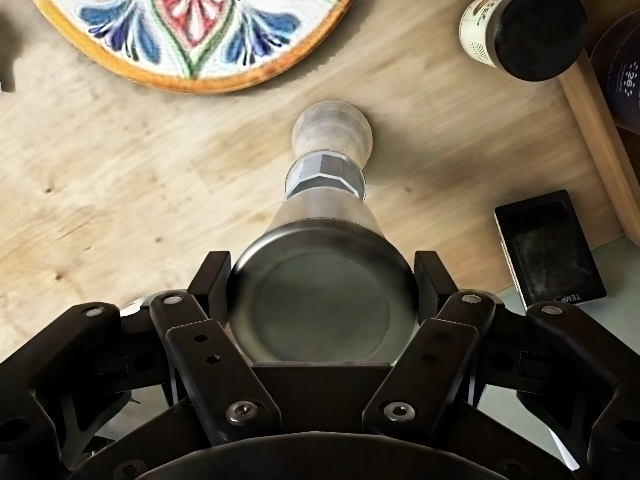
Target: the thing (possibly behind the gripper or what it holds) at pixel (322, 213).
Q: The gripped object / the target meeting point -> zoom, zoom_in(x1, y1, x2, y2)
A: zoom_in(190, 140, 450, 400)
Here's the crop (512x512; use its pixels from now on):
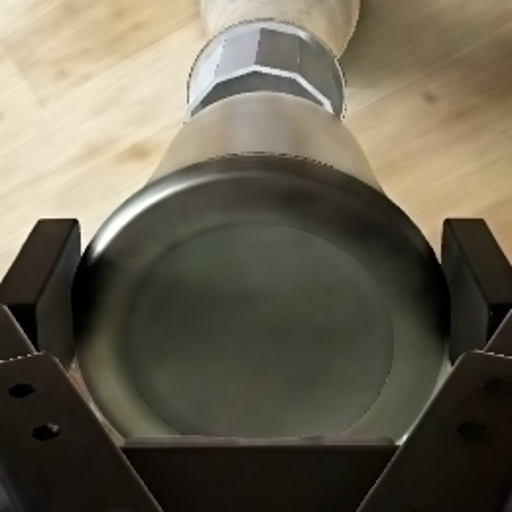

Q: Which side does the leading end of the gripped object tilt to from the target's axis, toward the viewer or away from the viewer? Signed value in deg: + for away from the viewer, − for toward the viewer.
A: -1

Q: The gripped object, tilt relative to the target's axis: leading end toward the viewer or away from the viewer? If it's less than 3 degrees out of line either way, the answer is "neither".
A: neither
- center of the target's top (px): [260, 144]

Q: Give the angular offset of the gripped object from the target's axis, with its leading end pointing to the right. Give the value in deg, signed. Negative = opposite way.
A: -2

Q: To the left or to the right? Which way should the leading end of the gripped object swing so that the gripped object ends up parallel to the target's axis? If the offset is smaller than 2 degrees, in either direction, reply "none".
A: none
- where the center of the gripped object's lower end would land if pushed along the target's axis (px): [271, 130]
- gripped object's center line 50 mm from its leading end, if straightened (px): [253, 303]

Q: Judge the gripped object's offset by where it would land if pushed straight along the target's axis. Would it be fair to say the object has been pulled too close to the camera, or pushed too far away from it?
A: pulled

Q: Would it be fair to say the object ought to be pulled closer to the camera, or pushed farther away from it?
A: pushed
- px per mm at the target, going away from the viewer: 3.6
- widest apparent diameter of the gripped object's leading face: 216 px
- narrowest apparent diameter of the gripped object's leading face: 197 px

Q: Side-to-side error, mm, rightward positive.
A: 2.4 mm

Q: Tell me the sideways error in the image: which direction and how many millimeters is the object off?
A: Right, 2.4 mm
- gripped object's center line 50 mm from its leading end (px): [260, 306]
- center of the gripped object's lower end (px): [265, 193]
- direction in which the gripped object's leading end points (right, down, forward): [0.02, -0.40, 0.91]
